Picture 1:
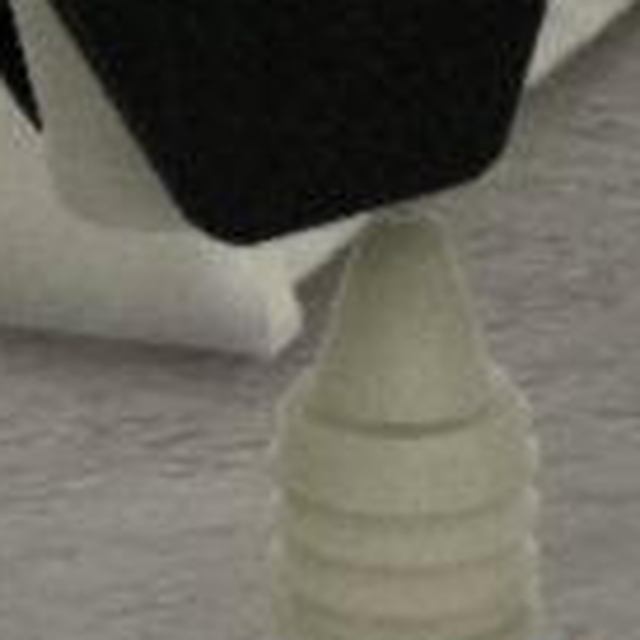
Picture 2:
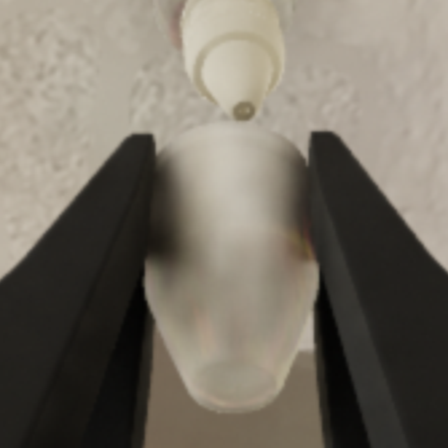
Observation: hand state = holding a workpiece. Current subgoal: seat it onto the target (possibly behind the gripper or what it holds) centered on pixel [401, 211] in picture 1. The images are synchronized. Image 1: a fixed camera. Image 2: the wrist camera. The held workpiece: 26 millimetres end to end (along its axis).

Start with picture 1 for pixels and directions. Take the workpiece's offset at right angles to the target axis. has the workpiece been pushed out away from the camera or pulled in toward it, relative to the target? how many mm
pulled in toward the camera, 0.8 mm
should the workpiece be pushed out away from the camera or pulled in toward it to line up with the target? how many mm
pushed out away from the camera, 0.8 mm
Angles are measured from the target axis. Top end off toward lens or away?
toward
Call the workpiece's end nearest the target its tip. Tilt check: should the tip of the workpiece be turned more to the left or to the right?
left
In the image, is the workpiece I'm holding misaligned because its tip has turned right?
Yes
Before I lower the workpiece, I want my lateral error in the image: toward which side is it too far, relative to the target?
The left.
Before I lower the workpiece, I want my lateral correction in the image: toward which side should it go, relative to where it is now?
The right.
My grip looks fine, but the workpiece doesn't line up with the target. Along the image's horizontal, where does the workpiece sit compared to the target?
To the left of it.
